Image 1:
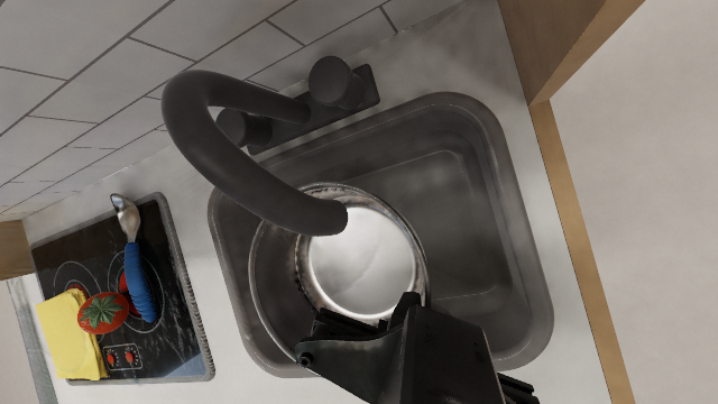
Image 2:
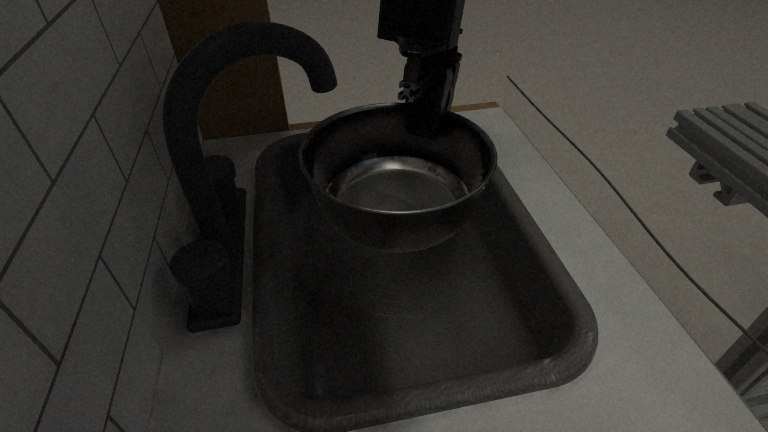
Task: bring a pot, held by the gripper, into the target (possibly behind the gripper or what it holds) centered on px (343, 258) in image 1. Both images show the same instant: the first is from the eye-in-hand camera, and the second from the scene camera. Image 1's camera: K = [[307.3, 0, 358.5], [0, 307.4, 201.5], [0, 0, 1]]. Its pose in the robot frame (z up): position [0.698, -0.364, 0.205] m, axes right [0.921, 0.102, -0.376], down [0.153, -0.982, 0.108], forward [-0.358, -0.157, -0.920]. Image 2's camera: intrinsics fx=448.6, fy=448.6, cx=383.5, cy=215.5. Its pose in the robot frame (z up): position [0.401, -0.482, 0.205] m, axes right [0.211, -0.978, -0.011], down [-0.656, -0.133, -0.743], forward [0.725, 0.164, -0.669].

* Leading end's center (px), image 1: x=358, y=262
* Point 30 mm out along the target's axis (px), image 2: x=394, y=183
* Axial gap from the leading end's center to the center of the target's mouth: 0.3 mm
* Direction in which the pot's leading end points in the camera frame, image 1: [0.37, -0.10, 0.92]
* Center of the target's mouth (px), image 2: x=394, y=220
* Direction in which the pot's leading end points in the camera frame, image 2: [0.02, 0.75, 0.67]
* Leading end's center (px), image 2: x=397, y=207

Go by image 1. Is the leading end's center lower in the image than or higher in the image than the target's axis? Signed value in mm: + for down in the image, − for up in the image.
0.8

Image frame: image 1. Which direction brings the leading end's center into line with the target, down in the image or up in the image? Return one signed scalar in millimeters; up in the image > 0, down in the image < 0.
0.8
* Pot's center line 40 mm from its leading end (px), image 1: x=333, y=281
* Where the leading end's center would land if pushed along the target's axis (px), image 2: x=397, y=207
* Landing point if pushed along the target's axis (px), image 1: x=358, y=261

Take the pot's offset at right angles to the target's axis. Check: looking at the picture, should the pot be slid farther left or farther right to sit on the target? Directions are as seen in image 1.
Farther left

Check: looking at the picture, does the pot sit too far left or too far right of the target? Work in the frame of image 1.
Too far right
